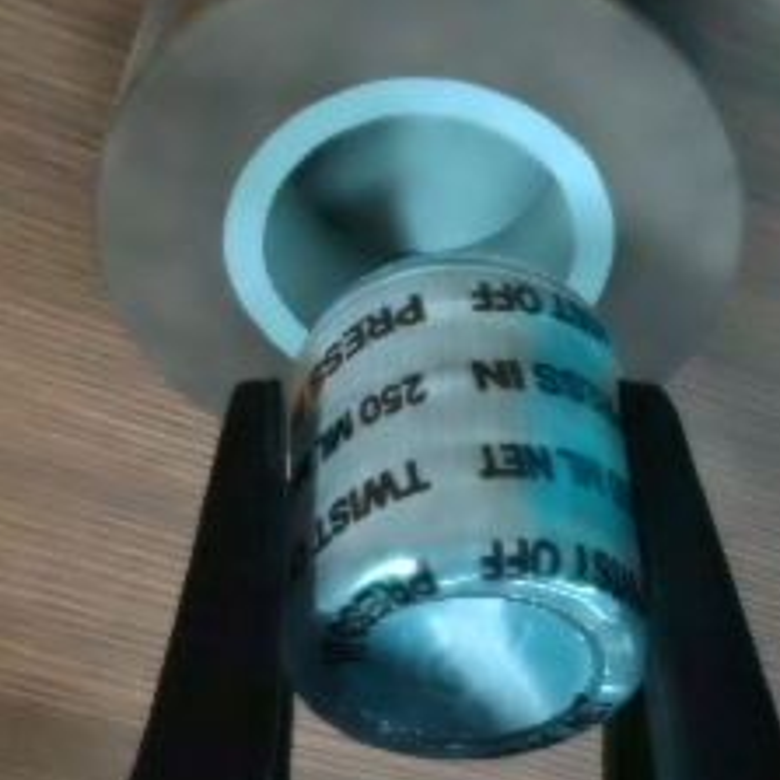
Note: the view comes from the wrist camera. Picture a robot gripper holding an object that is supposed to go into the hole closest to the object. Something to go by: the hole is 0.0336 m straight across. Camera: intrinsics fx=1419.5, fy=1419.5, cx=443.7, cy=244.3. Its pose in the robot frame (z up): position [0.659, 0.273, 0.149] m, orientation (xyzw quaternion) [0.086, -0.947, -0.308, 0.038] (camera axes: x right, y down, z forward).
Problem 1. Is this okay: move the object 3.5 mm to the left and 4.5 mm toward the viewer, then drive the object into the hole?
No. Tilt the object's rear end 5 deg toward the viewer, pivoting on its leading end. Then make that move, and push it straight in.
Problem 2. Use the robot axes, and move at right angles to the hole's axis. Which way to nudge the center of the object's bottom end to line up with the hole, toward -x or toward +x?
+x
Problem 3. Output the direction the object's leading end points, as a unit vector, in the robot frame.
[0.02, -0.08, -1.00]
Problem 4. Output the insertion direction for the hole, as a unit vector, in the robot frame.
[0.00, 0.00, -1.00]
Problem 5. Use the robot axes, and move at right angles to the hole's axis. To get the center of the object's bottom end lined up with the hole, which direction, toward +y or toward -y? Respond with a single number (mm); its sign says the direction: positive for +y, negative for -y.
-3.7
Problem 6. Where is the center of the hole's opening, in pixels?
(419, 249)
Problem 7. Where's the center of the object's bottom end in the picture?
(455, 359)
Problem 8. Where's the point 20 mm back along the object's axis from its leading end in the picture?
(461, 514)
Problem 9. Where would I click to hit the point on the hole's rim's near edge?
(415, 113)
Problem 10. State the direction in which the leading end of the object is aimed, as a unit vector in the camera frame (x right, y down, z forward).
[-0.02, -0.65, 0.76]
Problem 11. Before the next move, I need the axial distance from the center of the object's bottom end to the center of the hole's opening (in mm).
13.1
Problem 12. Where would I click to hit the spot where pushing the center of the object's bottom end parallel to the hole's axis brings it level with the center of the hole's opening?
(452, 281)
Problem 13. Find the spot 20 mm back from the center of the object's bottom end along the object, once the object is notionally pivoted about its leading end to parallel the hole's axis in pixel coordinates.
(461, 503)
